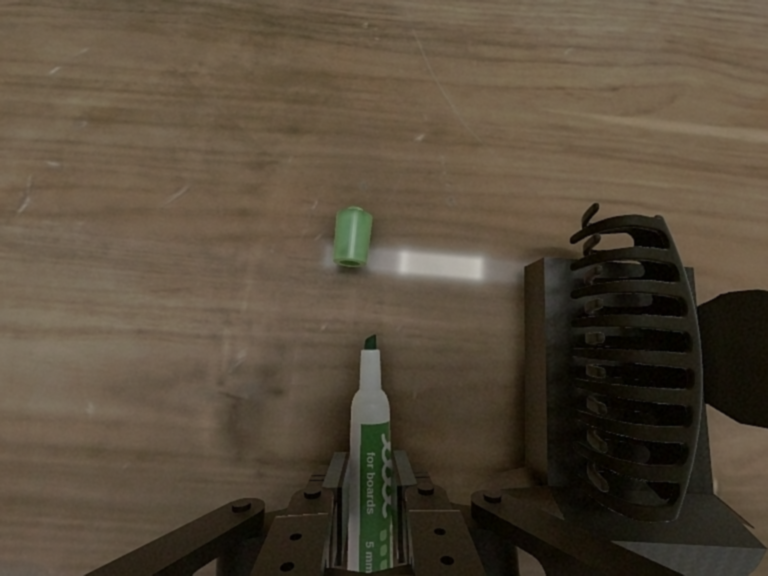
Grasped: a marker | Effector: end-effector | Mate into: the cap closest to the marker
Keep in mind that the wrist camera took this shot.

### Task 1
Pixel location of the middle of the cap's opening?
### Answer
[349, 263]
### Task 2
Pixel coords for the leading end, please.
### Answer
[372, 334]
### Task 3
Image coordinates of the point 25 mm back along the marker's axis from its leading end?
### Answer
[372, 394]
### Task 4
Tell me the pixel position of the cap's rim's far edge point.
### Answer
[350, 265]
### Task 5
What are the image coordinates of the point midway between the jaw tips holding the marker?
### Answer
[370, 483]
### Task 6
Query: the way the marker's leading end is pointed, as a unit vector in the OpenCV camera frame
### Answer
[-0.01, -0.99, 0.16]
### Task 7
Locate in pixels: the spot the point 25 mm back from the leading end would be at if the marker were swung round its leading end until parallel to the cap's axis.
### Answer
[367, 394]
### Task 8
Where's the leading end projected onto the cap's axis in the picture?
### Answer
[342, 332]
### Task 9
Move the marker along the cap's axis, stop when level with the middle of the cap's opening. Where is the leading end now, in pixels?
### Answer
[378, 263]
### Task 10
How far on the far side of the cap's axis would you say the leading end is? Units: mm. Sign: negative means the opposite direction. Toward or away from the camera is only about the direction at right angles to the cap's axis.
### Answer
-5.5
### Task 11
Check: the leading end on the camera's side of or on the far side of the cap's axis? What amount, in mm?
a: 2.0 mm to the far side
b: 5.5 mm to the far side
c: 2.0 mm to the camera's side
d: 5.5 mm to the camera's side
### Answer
d
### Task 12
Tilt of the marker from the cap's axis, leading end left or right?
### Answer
Left
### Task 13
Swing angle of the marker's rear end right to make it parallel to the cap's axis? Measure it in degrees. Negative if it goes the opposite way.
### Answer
-5.1
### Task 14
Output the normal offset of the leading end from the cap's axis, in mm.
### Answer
14.1
